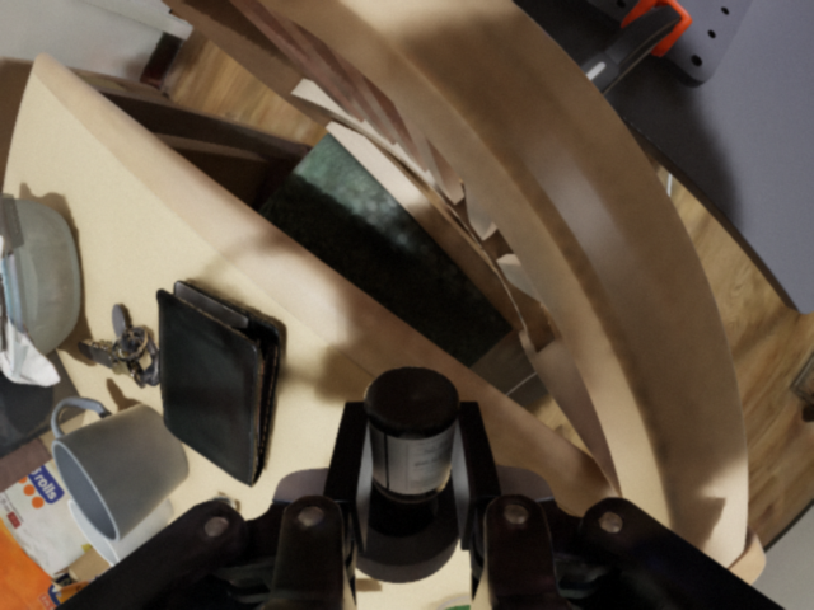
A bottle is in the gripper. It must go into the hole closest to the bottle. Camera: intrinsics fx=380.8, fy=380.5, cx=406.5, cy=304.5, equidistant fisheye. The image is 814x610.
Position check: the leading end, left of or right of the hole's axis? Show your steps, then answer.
Leading end at [409, 487], hole at [398, 502]
Gap along the axis ≈ 3.8 mm
Pushed straight in, it lands at [409, 492]
Its miss has a component of 10.8 px right
Scale that way ≈ 2.83 px/mm
Offset = 10.8 / 2.83 = 3.8 mm
Answer: right

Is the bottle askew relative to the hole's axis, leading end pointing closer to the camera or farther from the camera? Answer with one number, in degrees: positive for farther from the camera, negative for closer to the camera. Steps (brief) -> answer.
Leading end at [409, 487]
30 mm back along its center line: [410, 432]
If it were straight, that would be at [410, 437]
The difference has a component of 5.2 px farther from the camera
At about 2.67 px/mm, that's 5.2 / 2.67 = 1.9 mm
Its rear end leans asin(1.9 / 30) = 4° that way, so its leading end points closer to the camera
Answer: -4

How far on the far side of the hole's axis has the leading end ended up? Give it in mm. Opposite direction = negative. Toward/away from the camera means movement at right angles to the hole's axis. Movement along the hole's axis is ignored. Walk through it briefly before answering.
Leading end at [409, 487], hole at [398, 502]
Gap along the axis ≈ 3.8 mm
Pushed straight in, it lands at [409, 492]
Its miss has a component of 10.1 px farther from the camera
Scale that way ≈ 2.4 px/mm
Offset = 10.1 / 2.4 = 4.2 mm
Answer: 4.2

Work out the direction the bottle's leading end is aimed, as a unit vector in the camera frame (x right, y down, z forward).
[-0.01, 0.87, 0.49]

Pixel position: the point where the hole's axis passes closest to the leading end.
[398, 497]

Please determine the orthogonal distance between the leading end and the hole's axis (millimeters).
5.7 mm
